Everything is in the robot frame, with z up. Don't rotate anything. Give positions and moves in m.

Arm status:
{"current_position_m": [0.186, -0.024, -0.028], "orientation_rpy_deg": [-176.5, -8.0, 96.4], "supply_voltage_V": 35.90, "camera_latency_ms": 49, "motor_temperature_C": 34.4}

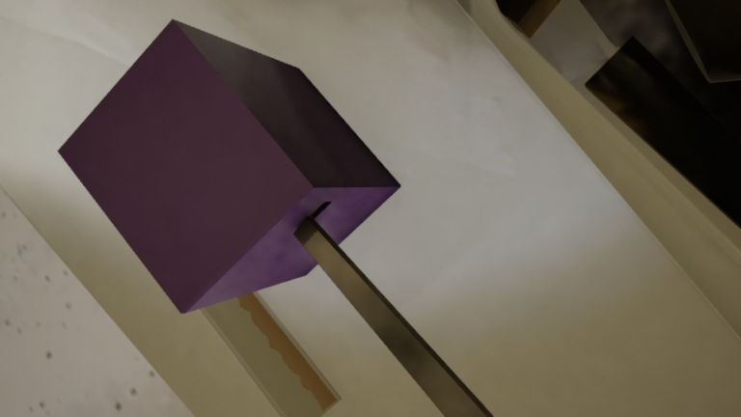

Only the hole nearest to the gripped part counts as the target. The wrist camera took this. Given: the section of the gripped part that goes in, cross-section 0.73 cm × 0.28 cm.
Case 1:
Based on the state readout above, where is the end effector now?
[0.186, -0.024, -0.028]
